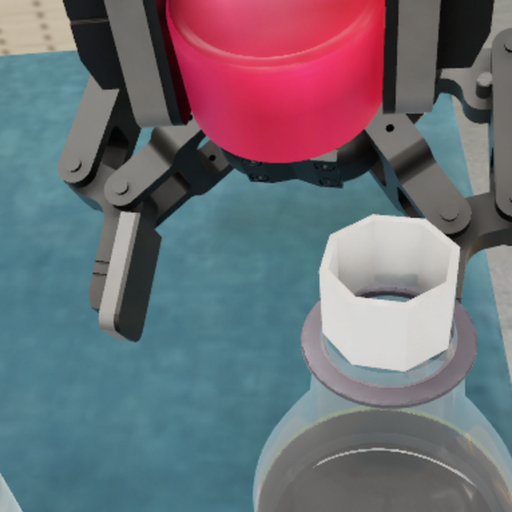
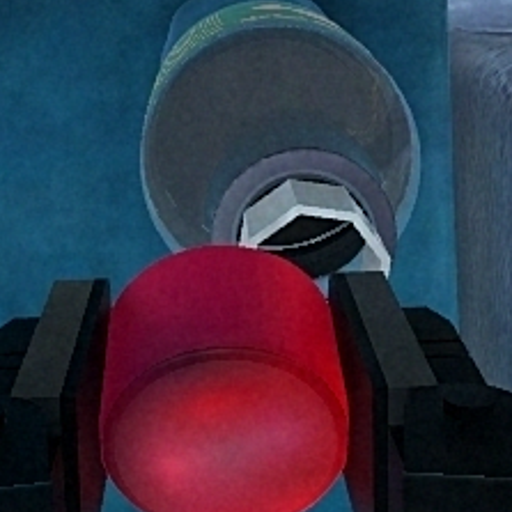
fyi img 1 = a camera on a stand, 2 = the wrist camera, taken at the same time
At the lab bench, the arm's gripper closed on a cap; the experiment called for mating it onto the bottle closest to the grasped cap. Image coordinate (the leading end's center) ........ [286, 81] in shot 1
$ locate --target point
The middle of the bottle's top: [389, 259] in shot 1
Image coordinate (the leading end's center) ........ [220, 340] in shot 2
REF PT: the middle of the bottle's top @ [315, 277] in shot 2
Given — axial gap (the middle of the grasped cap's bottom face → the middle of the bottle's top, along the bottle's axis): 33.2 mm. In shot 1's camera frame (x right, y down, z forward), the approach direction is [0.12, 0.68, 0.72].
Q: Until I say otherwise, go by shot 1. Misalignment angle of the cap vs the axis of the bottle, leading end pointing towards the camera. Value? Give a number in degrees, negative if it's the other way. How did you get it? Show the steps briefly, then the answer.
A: If it were straight, the cap would be seen about 59° from end-on
It's seen about 42° from end-on
Its tail end leans 59 - 42 = 17° towards the camera, so its leading end points away from the camera
Answer: -17
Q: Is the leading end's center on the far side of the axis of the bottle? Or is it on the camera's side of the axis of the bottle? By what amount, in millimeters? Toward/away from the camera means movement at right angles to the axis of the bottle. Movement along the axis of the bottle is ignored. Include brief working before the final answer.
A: Shot 1: leading end at [286, 81], bottle at [389, 259]
Shot 2: leading end at [220, 340], bottle at [315, 277]
Let g be the gap along the axis, d the offset away from shot 1's camera, and s the offset to the right in shot 1
s ≈ -15.7 mm
In shot 1 it looks 26.5 mm out along the axis: 0.73 g + 0.68 d + 0.05 s = 26.5
In shot 2 it looks 4.1 mm out along the axis: 0.34 g - 0.91 d + 0.23 s = 4.1
Solving: g = 33.6 mm, d = 4.1 mm
Answer: Far side, 4.1 mm
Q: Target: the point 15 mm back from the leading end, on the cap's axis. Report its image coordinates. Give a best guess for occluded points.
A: [277, 5]
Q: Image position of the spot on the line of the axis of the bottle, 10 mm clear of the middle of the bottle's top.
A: [390, 214]
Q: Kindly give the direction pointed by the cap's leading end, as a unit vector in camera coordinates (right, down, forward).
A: [0.15, 0.44, 0.89]
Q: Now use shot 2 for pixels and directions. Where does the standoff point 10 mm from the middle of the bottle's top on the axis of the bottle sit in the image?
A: [322, 300]
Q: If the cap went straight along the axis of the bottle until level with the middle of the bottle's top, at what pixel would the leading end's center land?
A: [215, 258]
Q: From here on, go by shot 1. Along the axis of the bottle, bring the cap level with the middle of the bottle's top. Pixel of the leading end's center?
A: [298, 246]
